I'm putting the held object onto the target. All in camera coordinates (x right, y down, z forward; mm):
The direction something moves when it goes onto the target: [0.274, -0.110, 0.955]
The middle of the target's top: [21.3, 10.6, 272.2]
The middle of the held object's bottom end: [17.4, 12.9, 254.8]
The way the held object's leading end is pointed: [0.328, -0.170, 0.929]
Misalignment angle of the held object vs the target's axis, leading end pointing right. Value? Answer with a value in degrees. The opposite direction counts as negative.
3
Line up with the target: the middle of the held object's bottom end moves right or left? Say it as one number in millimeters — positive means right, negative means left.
-1.0
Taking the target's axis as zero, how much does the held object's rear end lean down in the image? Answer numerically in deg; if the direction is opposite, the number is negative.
4
